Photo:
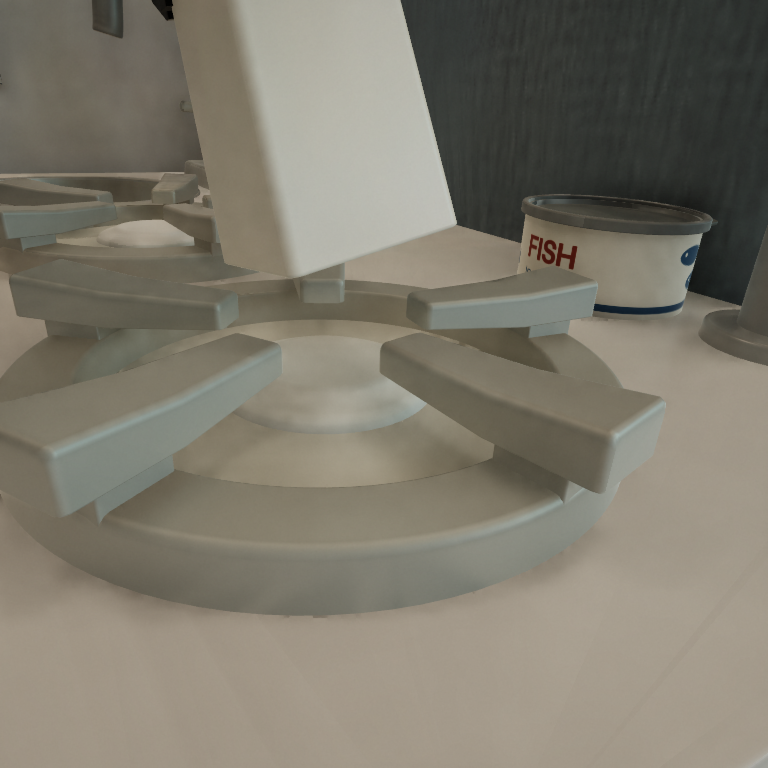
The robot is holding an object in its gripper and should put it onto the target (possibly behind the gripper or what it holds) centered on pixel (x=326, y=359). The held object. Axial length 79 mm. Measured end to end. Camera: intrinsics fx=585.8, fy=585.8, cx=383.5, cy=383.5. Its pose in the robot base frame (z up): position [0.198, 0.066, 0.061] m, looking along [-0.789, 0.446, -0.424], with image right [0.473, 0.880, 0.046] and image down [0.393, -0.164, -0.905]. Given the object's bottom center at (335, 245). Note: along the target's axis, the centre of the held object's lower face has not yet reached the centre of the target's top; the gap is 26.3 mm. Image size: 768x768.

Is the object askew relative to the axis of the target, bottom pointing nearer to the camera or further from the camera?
nearer
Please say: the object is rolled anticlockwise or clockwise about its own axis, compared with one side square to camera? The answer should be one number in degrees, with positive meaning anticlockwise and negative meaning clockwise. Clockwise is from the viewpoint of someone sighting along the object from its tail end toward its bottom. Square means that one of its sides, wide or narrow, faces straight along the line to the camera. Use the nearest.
+26
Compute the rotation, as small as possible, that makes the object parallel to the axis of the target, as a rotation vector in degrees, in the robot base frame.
[-11, 8, 0]
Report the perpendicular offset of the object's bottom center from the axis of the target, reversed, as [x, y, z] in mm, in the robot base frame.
[-4.2, -0.1, 0.0]
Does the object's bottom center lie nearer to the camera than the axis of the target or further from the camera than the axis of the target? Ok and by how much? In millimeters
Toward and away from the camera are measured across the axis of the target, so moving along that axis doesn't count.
nearer, 4 mm
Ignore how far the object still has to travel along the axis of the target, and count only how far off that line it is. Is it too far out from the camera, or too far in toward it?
Too far in toward the camera, 4 mm.
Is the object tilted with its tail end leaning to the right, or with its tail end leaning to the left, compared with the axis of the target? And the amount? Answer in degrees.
left, 14°
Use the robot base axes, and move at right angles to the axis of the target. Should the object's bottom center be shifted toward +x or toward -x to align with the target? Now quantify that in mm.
-x, 4 mm
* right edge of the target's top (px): (402, 359)
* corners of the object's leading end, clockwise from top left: (222, 264), (364, 222), (461, 225), (291, 280)
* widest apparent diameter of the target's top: 155 px
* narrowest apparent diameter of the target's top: 60 px
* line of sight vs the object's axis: 81°
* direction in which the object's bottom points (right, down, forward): [0.19, 0.90, 0.39]
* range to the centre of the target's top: 13.3 cm
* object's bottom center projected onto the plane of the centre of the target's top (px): (334, 365)
